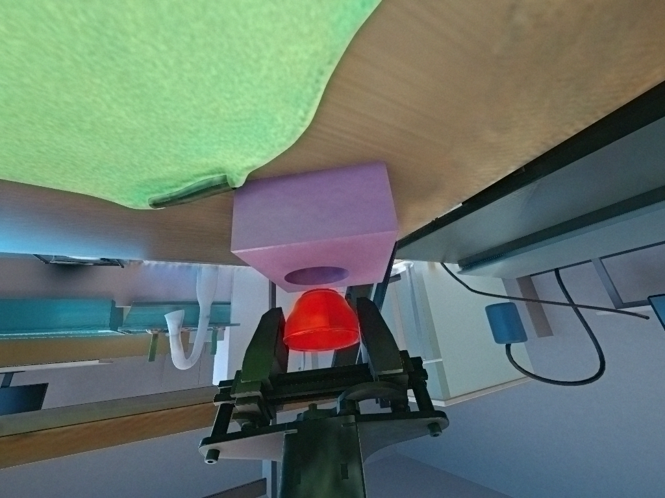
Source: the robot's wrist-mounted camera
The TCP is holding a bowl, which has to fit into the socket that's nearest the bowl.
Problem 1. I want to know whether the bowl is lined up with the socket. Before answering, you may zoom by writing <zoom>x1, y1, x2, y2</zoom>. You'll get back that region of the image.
<zoom>250, 240, 380, 370</zoom>
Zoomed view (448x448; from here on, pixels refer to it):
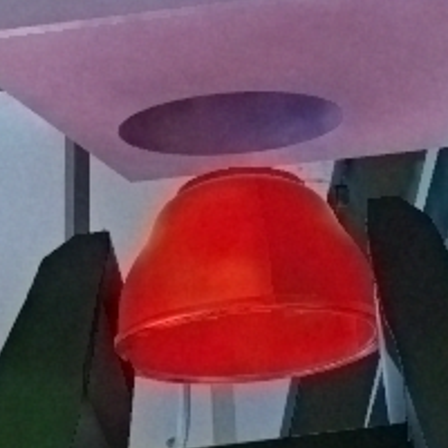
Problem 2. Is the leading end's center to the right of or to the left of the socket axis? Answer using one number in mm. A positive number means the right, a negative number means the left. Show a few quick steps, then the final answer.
Leading end at (241, 195), socket at (232, 127)
Gap along the axis ≈ 14.5 mm
Pushed straight in, it lands at (235, 122)
Its miss has a component of 3.6 px to the right
Scale that way ≈ 5.09 px/mm
Offset = 3.6 / 5.09 = 0.7 mm
Answer: 0.7
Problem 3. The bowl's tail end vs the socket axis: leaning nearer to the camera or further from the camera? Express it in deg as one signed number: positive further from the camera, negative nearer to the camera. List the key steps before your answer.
If it were straight, the bowl would be seen about 79° from end-on
It's seen about 66° from end-on
Its tail end leans 79 - 66 = 13° nearer to the camera, so its leading end points further from the camera
Answer: -13
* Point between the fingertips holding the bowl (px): (244, 260)
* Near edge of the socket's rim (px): (229, 92)
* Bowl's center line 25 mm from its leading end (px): (250, 329)
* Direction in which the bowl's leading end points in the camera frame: [-0.09, -0.82, 0.57]
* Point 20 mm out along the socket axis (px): (239, 228)
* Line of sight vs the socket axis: 74°
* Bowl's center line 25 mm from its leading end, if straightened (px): (251, 334)
